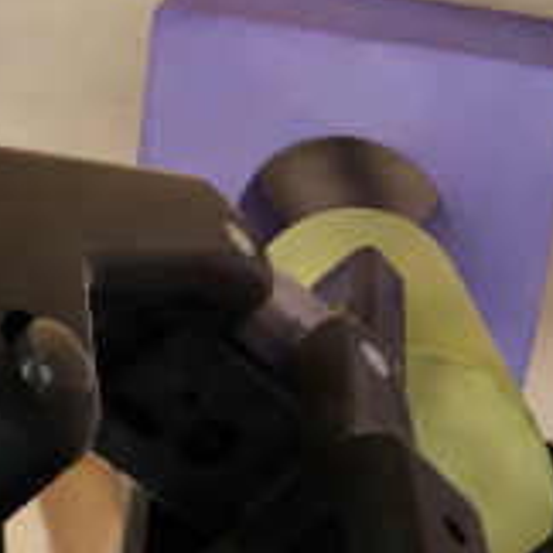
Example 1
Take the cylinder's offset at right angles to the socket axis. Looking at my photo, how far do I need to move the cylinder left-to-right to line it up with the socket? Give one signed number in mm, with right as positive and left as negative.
-4.0 mm
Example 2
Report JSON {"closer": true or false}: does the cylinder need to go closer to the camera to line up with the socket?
{"closer": true}
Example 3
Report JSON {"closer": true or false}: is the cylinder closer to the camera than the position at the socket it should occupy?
{"closer": false}
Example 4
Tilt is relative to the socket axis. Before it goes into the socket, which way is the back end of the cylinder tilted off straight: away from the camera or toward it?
The back end is tilted 12° toward the camera.
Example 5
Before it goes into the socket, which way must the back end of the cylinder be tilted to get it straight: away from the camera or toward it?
The back end must be tilted 12° away from the camera.
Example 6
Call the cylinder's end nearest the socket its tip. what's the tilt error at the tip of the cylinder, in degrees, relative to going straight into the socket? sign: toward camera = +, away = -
-12°
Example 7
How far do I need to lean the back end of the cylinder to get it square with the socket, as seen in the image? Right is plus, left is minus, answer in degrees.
-6°
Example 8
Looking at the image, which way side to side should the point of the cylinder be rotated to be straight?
Right
